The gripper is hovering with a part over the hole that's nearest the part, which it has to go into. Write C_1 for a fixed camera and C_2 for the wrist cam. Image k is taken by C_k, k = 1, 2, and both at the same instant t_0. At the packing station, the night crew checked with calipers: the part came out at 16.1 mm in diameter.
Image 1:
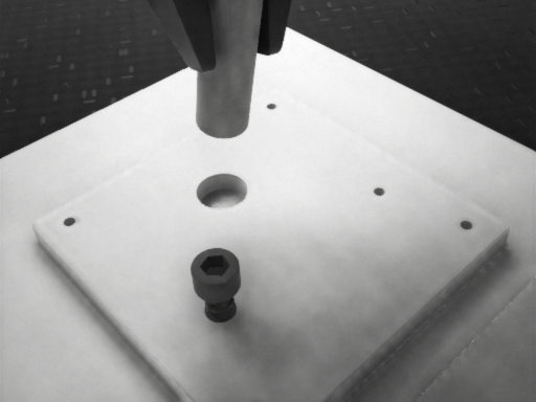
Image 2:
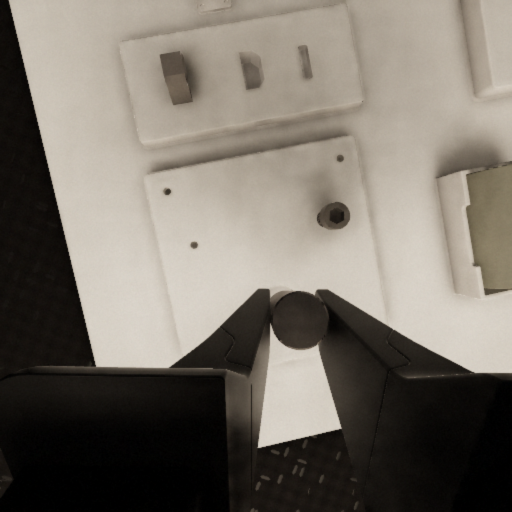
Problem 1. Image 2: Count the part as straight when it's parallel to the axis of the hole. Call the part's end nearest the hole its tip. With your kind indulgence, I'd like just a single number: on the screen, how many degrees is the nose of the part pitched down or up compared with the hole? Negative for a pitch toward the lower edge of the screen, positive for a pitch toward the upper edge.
-9°
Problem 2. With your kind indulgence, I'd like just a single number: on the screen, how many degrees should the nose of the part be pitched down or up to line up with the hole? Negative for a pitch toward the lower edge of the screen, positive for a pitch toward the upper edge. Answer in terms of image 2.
+9°
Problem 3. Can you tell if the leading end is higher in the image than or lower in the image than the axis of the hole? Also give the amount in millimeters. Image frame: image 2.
Higher, 2.2 mm
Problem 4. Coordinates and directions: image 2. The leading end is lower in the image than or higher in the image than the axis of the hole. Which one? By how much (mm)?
Higher, 2.2 mm
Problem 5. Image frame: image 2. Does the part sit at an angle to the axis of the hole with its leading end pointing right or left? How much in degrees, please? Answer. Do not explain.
Right, 4°
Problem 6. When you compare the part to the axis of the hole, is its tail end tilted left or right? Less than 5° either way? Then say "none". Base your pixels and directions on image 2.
none
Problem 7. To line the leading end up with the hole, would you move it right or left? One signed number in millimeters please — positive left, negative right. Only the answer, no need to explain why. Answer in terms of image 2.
-1.5
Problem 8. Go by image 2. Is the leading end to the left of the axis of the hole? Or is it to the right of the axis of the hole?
Left
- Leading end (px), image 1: (222, 121)
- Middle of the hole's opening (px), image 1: (222, 190)
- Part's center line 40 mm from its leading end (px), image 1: (230, 6)
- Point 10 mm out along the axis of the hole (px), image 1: (219, 168)
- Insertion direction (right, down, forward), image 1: [0.03, 0.72, 0.70]
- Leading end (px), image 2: (285, 309)
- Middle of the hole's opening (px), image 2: (279, 300)
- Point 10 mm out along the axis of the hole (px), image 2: (282, 304)
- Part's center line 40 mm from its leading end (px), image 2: (296, 317)
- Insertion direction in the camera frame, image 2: [-0.06, -0.05, 1.00]
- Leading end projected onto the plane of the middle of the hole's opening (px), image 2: (277, 296)
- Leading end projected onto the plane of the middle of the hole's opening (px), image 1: (229, 192)
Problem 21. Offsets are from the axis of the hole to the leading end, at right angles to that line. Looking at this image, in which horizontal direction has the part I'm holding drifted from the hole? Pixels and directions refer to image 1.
To the right.
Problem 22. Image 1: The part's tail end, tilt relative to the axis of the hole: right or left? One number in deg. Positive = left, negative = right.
-7
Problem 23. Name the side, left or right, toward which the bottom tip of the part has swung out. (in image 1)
left
